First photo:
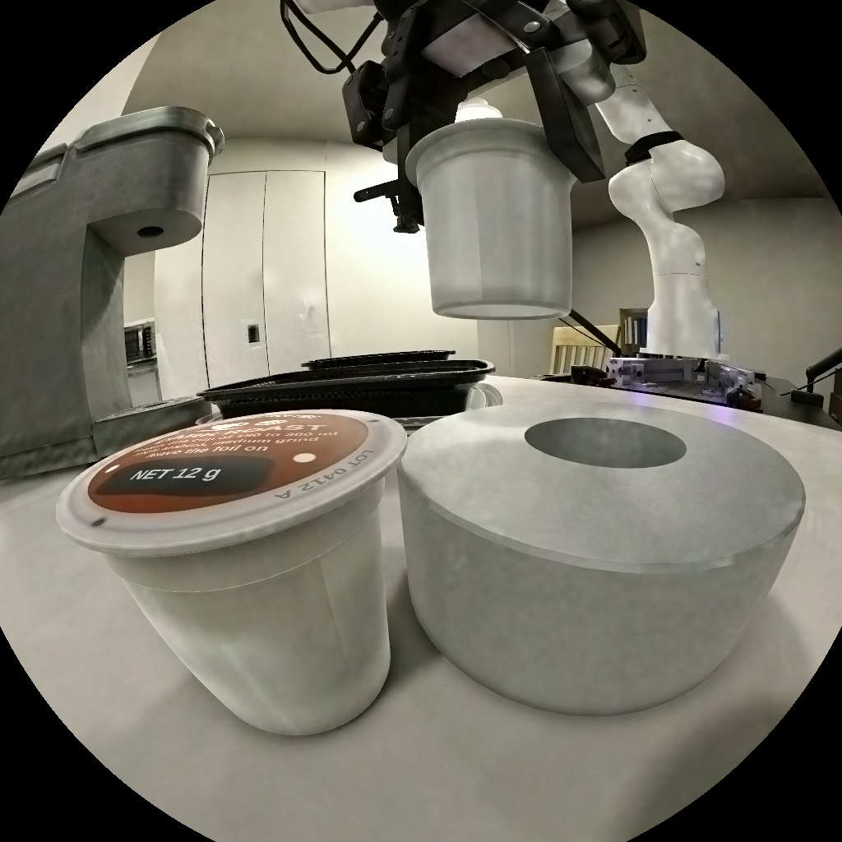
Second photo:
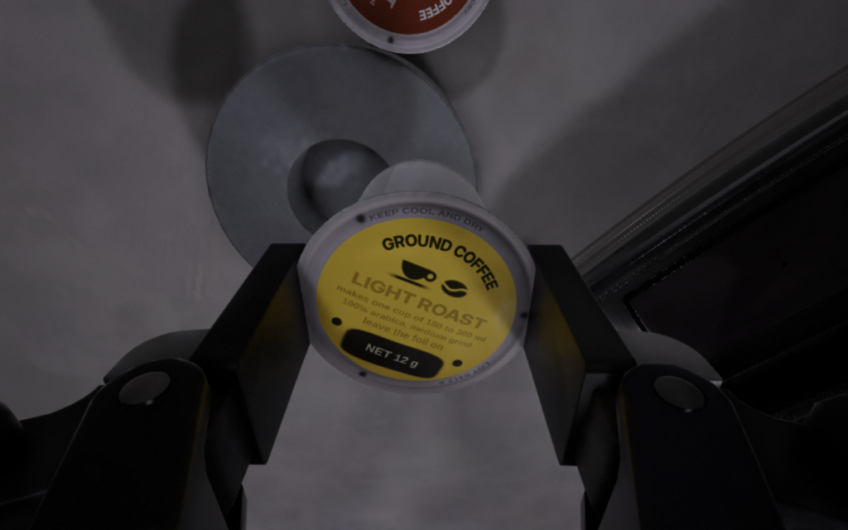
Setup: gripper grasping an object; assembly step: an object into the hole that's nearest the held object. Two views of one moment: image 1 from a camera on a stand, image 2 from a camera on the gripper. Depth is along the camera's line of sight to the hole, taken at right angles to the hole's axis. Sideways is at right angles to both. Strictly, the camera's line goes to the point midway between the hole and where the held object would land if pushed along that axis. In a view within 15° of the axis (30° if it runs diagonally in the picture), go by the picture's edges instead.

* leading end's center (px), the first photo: [501, 314]
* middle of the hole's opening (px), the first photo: [606, 436]
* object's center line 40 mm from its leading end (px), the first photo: [494, 182]
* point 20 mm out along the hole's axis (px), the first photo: [609, 352]
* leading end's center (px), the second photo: [420, 219]
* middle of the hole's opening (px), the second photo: [343, 195]
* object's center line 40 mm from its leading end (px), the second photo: [417, 295]
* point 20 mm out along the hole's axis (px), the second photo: [332, 215]
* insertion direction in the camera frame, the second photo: [0.00, -0.47, 0.89]
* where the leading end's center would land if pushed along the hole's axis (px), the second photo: [421, 189]
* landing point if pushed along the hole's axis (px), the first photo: [504, 422]

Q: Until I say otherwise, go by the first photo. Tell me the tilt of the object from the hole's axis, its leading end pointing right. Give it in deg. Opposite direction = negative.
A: -2

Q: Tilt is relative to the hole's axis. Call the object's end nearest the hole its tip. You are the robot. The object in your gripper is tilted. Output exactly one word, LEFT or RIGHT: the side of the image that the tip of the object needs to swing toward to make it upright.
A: RIGHT

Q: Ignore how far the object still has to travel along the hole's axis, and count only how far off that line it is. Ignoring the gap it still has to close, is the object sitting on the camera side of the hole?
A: No

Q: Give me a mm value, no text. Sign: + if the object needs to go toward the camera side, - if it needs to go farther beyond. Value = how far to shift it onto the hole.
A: 9.9

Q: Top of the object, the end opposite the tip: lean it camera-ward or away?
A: Camera-ward

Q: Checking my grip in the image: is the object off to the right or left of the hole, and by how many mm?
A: Left, 26.8 mm

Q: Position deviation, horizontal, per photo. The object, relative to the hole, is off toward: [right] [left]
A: Left

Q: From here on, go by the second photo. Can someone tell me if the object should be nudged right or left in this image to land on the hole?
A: It should be nudged left.
